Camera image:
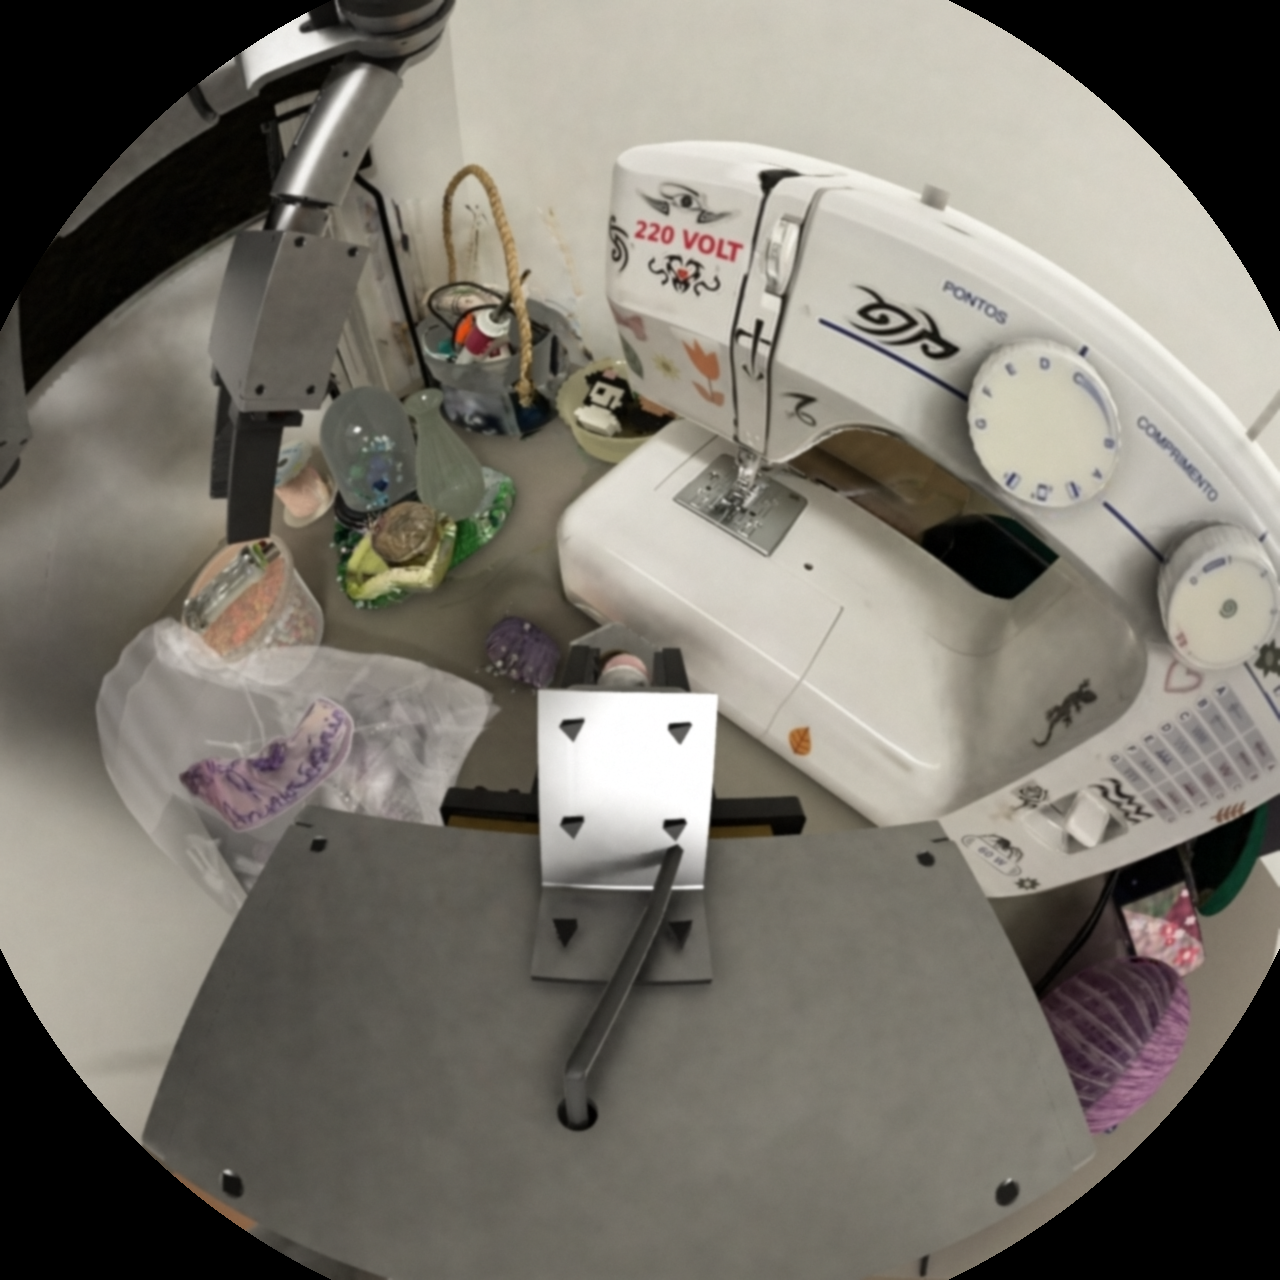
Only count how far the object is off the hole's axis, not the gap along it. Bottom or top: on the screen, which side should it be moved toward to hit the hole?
bottom

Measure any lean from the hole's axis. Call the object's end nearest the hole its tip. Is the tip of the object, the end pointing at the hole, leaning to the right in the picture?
Yes

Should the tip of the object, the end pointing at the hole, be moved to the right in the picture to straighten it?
No

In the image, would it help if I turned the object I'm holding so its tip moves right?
No
